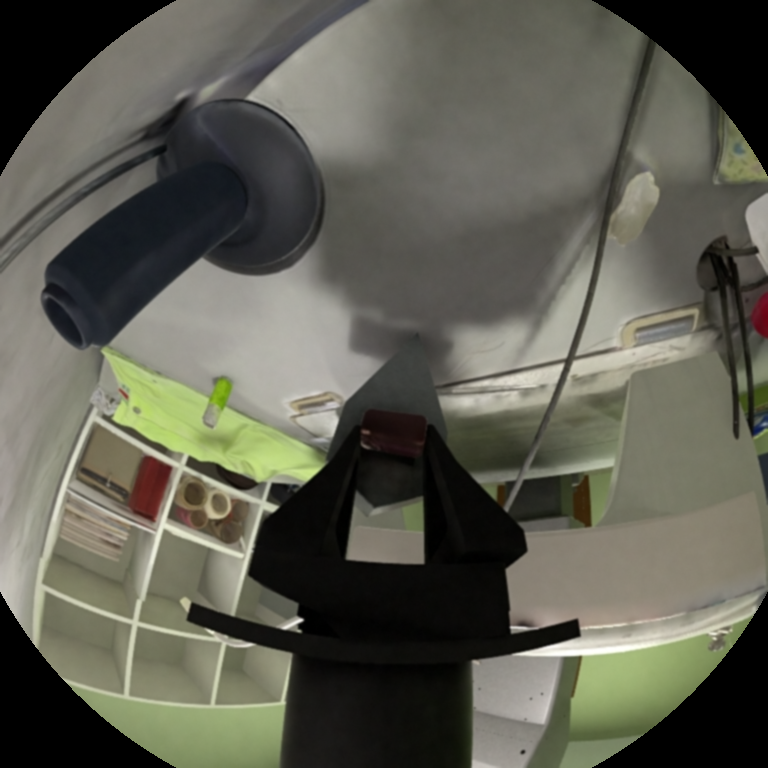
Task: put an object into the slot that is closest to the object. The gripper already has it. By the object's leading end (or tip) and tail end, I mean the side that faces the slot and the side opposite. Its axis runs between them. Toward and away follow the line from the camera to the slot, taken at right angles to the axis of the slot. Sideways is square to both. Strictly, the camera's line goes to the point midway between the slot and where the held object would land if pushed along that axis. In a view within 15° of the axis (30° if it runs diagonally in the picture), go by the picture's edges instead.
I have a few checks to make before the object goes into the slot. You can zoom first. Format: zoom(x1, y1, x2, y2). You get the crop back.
zoom(340, 390, 470, 520)
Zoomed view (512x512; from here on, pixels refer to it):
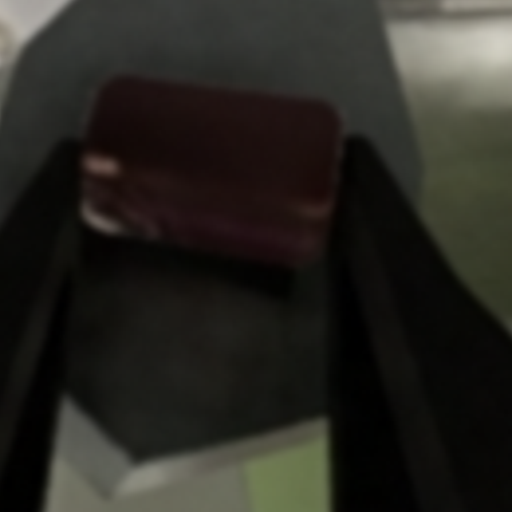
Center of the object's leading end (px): [208, 204]
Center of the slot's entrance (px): [199, 219]
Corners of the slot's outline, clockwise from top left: [95, 132], [327, 199], [306, 306], [63, 237]
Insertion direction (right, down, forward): [-0.17, 0.52, 0.83]
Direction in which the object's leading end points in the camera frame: [0.11, 0.55, 0.83]
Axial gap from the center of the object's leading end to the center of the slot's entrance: 5.1 mm
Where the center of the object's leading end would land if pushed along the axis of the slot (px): [200, 217]
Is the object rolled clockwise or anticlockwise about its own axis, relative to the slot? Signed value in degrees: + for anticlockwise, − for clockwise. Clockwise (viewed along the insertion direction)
+1
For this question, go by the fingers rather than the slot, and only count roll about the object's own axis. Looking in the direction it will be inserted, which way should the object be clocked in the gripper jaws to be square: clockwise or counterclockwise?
Counterclockwise
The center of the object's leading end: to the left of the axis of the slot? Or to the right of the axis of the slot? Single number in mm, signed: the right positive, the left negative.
0.0
